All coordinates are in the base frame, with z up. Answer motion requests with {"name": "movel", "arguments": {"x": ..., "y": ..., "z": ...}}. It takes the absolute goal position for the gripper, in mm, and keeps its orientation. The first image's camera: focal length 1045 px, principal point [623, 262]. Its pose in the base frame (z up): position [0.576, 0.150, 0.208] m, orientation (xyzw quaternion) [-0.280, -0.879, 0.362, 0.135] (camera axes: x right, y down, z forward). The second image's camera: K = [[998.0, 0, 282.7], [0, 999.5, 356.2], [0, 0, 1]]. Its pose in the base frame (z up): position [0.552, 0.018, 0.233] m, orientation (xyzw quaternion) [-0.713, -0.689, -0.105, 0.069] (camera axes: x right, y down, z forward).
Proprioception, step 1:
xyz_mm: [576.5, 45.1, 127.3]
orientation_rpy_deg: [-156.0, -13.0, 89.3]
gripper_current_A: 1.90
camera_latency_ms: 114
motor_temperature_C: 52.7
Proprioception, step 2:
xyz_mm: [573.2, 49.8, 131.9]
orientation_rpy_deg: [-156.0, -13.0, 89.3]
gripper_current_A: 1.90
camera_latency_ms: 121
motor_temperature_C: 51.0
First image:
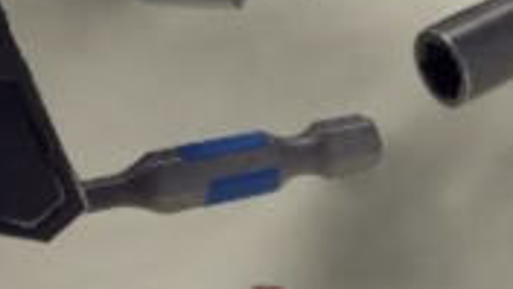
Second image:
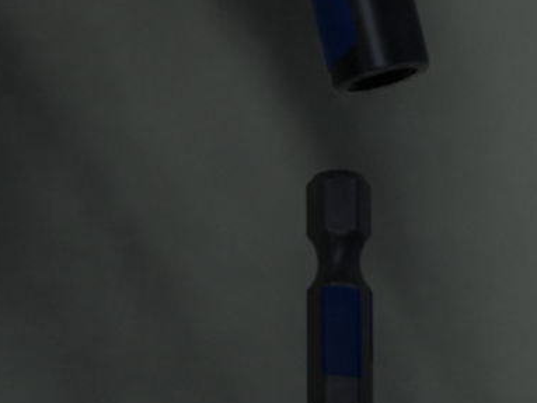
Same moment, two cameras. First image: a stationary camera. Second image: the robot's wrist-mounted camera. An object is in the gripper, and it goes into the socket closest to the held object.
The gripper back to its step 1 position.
{"name": "movel", "arguments": {"x": 576.5, "y": 45.1, "z": 127.3}}

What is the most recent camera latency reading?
121 ms
